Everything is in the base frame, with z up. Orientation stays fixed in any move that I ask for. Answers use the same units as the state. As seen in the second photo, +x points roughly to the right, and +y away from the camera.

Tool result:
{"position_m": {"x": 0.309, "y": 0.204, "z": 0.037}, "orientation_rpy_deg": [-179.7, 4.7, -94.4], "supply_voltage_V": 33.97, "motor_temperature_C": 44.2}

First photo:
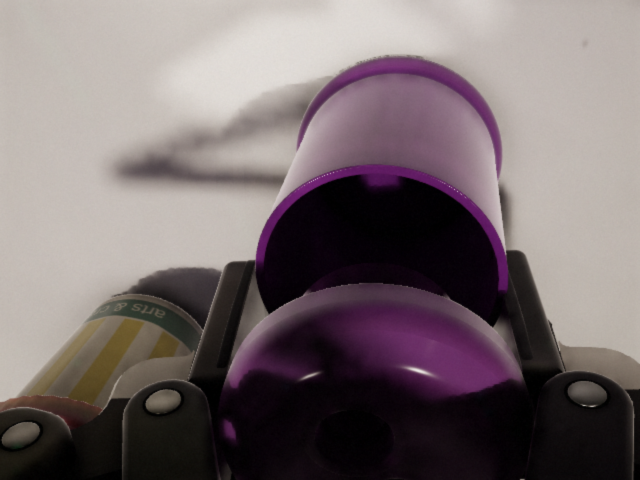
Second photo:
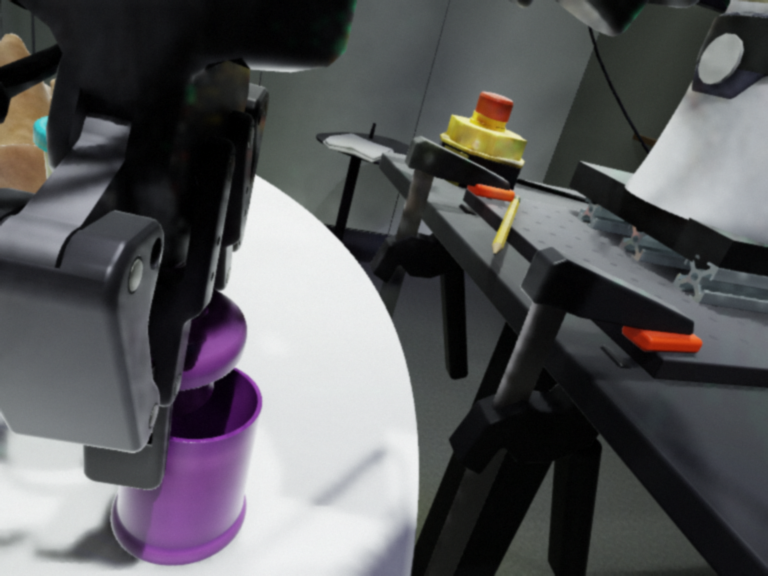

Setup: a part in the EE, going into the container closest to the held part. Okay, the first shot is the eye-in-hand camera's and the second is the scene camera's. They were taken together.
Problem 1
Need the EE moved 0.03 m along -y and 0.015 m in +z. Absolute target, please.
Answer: {"x": 0.309, "y": 0.174, "z": 0.052}
